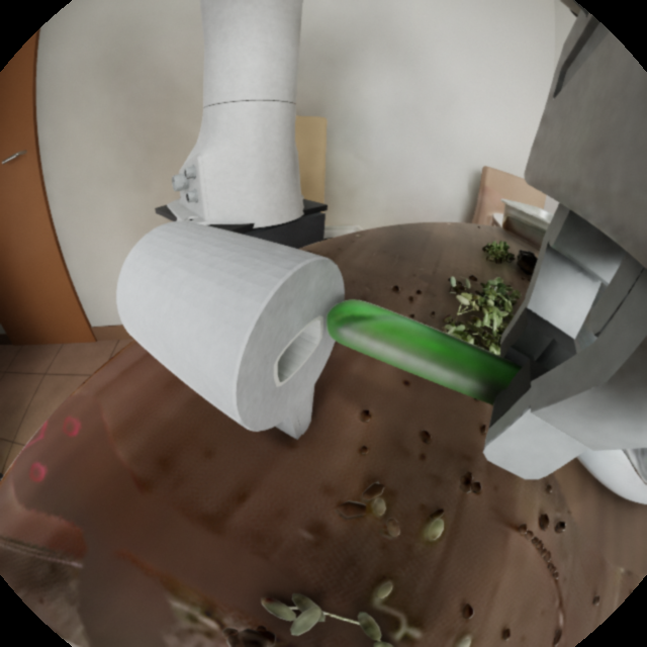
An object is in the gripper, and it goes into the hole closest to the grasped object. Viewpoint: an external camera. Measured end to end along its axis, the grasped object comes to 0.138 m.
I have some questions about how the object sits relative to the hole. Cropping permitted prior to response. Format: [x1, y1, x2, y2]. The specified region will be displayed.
[190, 200, 490, 500]
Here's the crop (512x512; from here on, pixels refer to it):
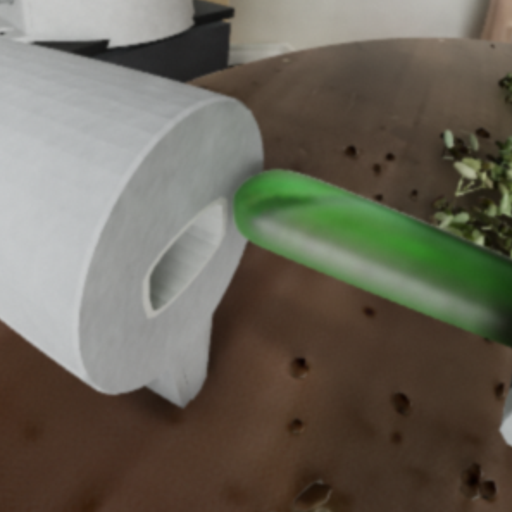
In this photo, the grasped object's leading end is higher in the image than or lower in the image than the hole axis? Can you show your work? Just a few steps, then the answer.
Leading end at (241, 192), hole at (188, 255)
Gap along the axis ≈ 2.7 mm
Pushed straight in, it lands at (227, 186)
Its miss has a component of 78.4 px up in the image
Scale that way ≈ 6.23 px/mm
Offset = 78.4 / 6.23 = 12.6 mm
So: Higher
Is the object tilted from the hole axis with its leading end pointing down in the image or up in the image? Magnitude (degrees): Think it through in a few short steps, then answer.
Leading end at (241, 192)
30 mm back along its center line: (417, 264)
If it were straight, that would be at (417, 263)
The difference has a component of 1.8 px down in the image
At about 6.77 px/mm, that's 1.8 / 6.77 = 0.3 mm
Its back end leans asin(0.3 / 30) = 1° that way, so its leading end points up in the image
So: Up, 1°
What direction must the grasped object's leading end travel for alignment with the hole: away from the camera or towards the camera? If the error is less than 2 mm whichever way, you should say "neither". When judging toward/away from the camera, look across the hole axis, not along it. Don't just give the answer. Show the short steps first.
Leading end at (241, 192), hole at (188, 255)
Gap along the axis ≈ 2.7 mm
Pushed straight in, it lands at (227, 186)
Its miss has a component of 8.0 px away from the camera
Scale that way ≈ 2.47 px/mm
Offset = 8.0 / 2.47 = 3.2 mm
So: Towards
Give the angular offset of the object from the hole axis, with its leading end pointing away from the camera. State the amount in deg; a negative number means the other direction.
0
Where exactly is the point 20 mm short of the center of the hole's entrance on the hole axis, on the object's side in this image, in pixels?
(304, 308)
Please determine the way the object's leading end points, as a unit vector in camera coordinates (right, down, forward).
[-0.85, -0.36, 0.37]
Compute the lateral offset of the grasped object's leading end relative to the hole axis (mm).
13.0 mm
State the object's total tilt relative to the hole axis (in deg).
1°
